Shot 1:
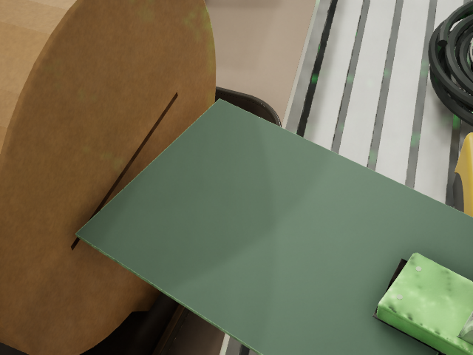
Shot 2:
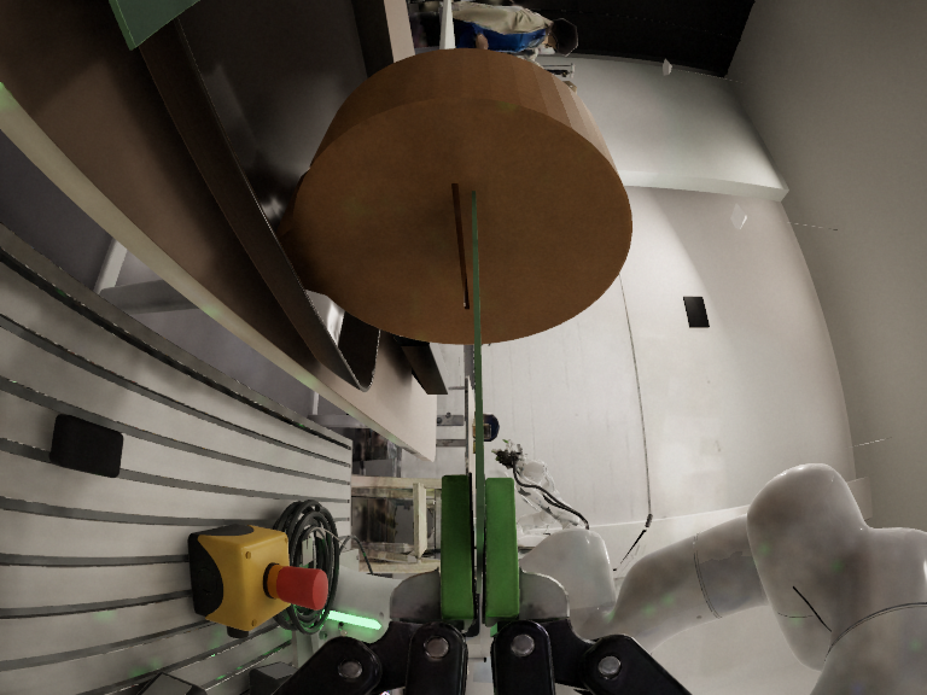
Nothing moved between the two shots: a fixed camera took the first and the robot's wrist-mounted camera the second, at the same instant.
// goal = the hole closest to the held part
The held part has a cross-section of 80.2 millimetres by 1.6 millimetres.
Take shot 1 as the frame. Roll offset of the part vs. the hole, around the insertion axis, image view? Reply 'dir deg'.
cw 2

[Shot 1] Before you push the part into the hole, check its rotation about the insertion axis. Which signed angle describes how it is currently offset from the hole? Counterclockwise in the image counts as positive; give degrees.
-2°

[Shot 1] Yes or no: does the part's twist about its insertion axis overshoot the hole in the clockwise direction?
Yes

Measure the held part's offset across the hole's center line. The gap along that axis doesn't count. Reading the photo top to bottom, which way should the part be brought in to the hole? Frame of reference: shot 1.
Toward the bottom

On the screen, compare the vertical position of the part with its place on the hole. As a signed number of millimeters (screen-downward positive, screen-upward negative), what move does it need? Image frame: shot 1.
+3.6 mm

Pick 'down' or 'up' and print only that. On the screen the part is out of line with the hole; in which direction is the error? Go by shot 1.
up

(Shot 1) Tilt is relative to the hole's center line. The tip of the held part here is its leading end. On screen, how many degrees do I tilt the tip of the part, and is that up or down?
10°, down

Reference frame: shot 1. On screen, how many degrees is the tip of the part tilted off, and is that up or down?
10°, up

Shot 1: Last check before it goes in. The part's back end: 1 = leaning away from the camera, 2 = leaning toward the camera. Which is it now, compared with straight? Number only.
2

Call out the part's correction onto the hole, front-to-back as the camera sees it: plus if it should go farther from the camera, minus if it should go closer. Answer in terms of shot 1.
+4.6 mm

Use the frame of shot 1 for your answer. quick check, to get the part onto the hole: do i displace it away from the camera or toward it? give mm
away from the camera, 4.6 mm
